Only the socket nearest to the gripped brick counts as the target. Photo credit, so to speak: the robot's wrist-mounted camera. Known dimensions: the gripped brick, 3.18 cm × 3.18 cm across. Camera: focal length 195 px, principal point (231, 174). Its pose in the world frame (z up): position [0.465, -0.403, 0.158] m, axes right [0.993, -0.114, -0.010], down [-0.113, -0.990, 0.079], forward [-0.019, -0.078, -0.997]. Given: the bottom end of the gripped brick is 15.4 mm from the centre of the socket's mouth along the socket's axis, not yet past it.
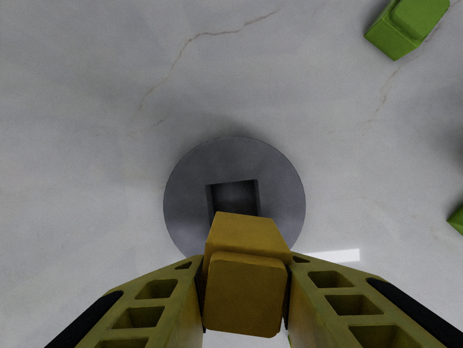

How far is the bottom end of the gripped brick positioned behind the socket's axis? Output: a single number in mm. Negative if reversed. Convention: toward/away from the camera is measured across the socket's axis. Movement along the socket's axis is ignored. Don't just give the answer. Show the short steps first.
Leading end at (240, 241), socket at (234, 207)
Gap along the axis ≈ 15.4 mm
Pushed straight in, it lands at (239, 231)
Its miss has a component of 23.9 px away from the viewer
Scale that way ≈ 1.54 px/mm
Offset = 23.9 / 1.54 = 15.5 mm
Answer: 15.5

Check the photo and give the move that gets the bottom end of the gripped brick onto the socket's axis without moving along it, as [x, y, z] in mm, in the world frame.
[-1.8, 15.7, 0.0]

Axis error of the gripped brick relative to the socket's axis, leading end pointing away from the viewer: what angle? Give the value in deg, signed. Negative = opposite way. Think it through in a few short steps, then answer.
If it were straight, the gripped brick would be seen about 24° from end-on
It's seen about 25° from end-on
Its tail end leans 25 - 24 = 1° away from the viewer, so its leading end points toward the viewer
Answer: -1

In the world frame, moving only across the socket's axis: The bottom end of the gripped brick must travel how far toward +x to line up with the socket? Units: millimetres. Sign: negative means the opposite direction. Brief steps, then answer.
Move to the right ≈ -2.6 mm, along [1.00, -0.05, 0.00]
Move away from the viewer ≈ -15.5 mm, along [-0.05, -1.00, 0.00]
x: -2.6 × 1.0 + -15.5 × -0.05 = -1.8 mm
Answer: -1.8

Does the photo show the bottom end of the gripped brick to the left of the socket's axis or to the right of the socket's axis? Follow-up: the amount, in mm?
2.6 mm right

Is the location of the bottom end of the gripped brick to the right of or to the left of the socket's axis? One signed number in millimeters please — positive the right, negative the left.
2.6

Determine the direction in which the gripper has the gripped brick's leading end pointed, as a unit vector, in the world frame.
[0.01, 0.02, -1.00]

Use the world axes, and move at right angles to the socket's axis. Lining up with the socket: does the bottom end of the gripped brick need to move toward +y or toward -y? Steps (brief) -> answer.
Move to the right ≈ -2.6 mm, along [1.00, -0.05, 0.00]
Move away from the viewer ≈ -15.5 mm, along [-0.05, -1.00, 0.00]
y: -2.6 × -0.05 + -15.5 × -1.0 = 15.6 mm
Answer: +y

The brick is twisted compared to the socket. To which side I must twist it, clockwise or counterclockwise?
Counterclockwise

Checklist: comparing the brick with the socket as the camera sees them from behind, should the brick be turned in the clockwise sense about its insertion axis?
No

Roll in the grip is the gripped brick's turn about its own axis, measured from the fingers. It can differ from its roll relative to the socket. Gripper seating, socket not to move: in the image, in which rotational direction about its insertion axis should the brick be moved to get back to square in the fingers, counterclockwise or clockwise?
Counterclockwise

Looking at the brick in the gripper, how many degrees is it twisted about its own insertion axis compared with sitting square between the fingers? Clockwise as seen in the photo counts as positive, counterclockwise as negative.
10°

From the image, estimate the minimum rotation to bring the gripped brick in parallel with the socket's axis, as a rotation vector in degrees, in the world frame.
[-1, 1, 0]

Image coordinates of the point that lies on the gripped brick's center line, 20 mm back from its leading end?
(241, 261)

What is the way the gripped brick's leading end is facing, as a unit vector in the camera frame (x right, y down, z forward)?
[0.02, -0.10, 0.99]

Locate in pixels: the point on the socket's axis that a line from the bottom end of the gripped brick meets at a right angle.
(234, 215)
